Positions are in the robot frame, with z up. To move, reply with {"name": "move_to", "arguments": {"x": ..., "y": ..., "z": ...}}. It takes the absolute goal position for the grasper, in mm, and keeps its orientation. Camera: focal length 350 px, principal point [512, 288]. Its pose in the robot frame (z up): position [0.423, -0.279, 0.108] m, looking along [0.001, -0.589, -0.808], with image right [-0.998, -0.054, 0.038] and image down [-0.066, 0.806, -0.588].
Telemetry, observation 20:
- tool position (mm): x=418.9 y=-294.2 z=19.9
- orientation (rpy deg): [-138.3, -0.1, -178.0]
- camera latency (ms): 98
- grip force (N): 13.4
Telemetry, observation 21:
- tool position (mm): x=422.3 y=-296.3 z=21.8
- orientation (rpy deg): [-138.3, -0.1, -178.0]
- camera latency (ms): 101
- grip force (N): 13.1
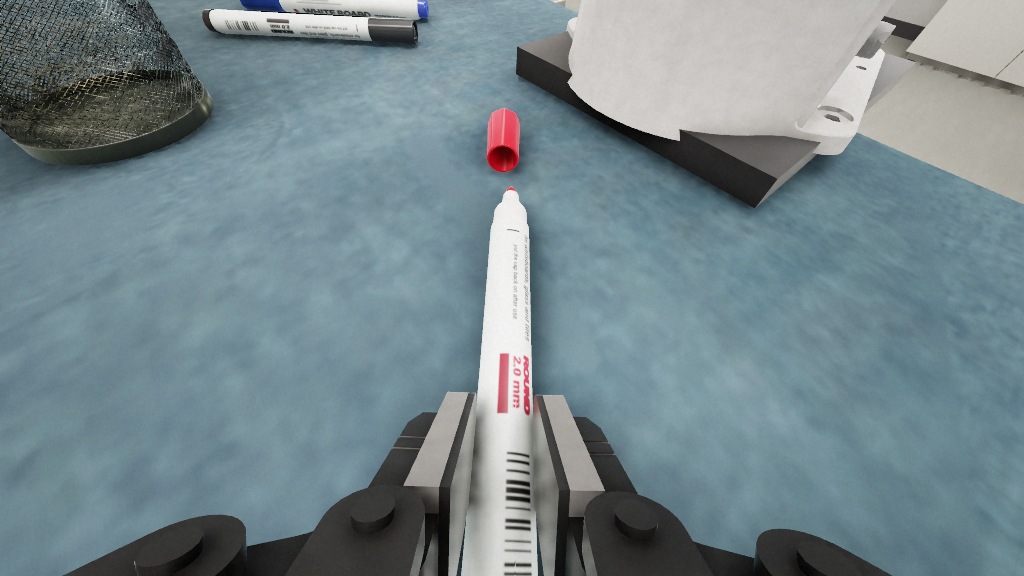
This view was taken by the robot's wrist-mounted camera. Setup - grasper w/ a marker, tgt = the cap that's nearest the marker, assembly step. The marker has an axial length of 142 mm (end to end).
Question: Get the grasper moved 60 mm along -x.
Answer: {"name": "move_to", "arguments": {"x": 362.3, "y": -296.3, "z": 21.8}}
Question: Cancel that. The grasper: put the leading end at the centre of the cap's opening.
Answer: {"name": "move_to", "arguments": {"x": 427.6, "y": -322.3, "z": 18.2}}
